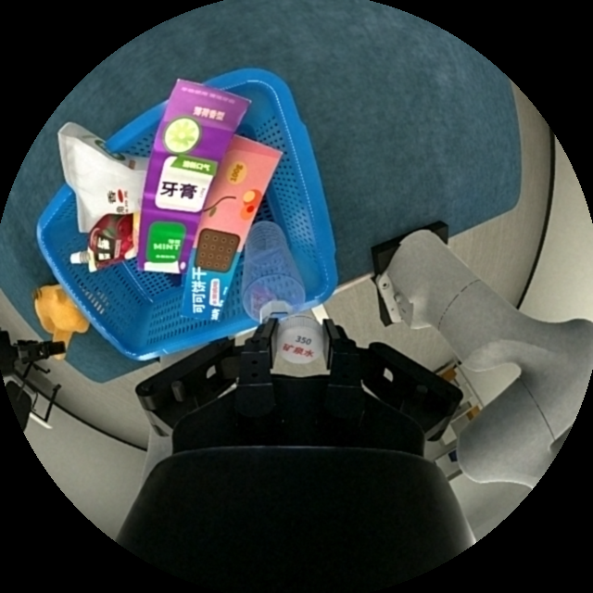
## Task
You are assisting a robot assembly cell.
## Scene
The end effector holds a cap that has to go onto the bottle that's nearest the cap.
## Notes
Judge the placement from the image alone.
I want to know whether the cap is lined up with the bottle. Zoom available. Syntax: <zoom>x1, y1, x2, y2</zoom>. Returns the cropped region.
<zoom>240, 270, 350, 380</zoom>
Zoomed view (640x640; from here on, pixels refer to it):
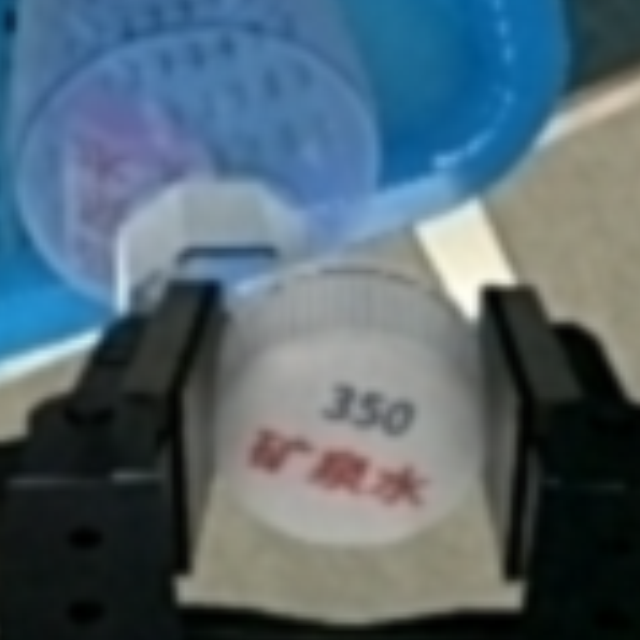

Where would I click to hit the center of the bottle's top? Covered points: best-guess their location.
[222, 319]

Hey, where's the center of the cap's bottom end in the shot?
[349, 365]

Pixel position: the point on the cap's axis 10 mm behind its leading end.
[349, 414]

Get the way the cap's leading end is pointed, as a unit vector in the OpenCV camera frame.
[0.01, -0.44, 0.90]

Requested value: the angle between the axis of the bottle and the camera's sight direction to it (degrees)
45.4

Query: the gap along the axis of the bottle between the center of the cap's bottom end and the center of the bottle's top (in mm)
11.4

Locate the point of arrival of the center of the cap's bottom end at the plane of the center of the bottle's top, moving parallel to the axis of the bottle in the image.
[332, 303]

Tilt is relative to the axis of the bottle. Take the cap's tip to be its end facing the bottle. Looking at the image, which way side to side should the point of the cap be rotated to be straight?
Left

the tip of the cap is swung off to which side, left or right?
right

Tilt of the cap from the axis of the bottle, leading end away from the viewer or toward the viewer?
Away

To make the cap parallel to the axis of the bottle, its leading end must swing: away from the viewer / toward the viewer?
Toward
